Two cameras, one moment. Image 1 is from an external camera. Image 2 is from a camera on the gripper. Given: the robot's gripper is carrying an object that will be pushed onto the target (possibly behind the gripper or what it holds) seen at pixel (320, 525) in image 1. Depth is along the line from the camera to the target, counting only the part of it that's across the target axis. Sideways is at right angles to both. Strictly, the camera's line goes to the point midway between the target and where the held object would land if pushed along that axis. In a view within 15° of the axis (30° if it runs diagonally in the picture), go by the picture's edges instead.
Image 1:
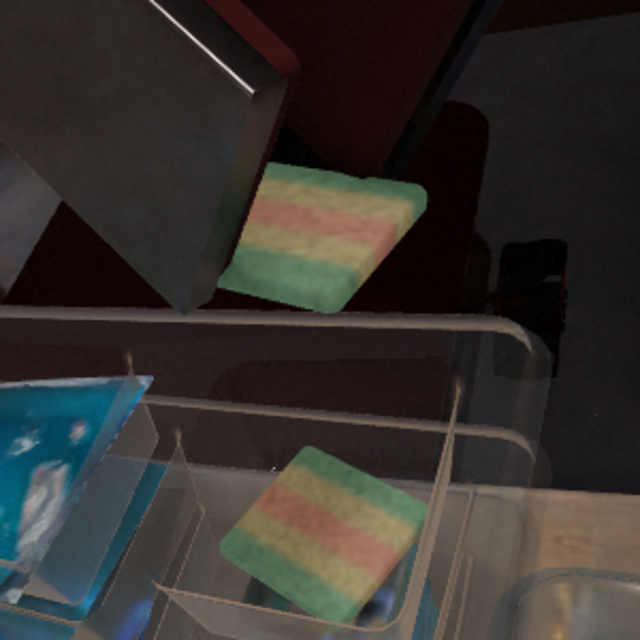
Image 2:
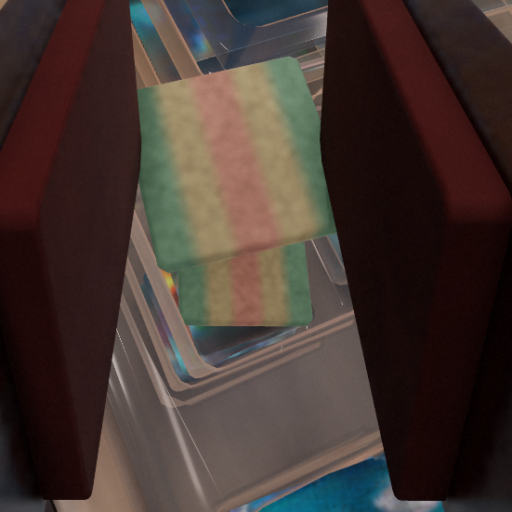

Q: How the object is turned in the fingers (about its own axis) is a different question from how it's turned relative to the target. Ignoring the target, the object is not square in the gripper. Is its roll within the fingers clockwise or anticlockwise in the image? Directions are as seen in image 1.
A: Anticlockwise
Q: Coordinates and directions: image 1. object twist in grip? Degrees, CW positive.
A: -13°
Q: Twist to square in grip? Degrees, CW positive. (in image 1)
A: +13°
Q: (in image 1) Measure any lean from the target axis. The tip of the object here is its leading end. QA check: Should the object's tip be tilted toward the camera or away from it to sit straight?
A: The tip should be tilted 6° away from the camera.
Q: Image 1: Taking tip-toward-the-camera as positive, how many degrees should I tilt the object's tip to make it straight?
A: -6 degrees
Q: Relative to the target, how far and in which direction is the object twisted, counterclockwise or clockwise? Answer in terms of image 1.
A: It's twisted 11° counterclockwise.
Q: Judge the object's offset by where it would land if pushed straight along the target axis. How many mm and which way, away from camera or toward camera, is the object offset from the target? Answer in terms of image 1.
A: 9 mm away from the camera.
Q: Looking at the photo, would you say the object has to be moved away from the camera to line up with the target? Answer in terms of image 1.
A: No
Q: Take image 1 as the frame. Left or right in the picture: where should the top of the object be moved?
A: Left
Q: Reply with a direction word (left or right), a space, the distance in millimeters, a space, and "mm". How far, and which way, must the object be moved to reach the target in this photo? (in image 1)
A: left 6 mm
